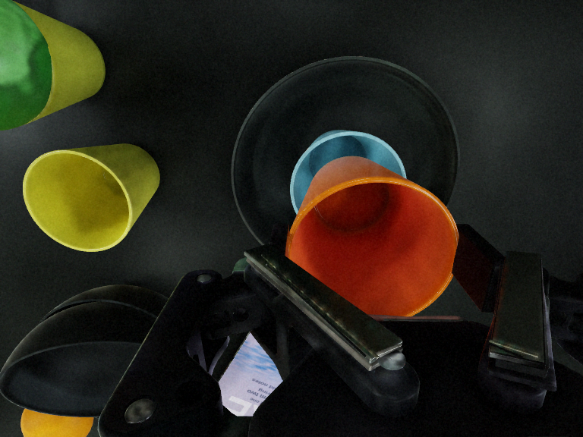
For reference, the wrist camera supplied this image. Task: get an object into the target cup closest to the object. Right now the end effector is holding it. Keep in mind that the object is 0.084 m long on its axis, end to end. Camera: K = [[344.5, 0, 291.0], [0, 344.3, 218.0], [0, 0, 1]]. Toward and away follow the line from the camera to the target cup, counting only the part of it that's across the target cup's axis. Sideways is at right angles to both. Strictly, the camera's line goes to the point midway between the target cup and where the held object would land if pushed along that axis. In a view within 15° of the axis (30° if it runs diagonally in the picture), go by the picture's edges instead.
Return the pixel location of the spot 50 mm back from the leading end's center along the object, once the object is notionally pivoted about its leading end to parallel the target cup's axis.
(360, 226)

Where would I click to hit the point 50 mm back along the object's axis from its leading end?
(360, 227)

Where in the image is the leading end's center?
(349, 195)

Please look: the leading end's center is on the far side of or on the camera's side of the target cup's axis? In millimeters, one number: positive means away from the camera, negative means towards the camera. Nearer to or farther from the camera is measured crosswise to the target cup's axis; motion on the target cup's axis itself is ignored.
2.9

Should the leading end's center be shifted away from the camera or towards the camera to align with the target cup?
Towards

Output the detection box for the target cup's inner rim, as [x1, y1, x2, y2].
[293, 135, 403, 239]

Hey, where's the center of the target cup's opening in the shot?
(348, 190)

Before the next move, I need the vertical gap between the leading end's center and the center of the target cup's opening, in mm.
1.4 mm

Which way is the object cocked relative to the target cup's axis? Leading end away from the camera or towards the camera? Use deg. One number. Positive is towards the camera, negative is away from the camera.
1

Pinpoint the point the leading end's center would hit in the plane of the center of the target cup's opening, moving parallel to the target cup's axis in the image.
(349, 194)

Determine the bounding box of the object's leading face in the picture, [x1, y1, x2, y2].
[308, 155, 390, 231]

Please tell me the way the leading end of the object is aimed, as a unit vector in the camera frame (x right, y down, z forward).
[0.04, -0.41, 0.91]

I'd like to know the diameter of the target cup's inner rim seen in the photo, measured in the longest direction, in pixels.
111 px

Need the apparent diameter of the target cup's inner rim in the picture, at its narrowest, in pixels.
102 px
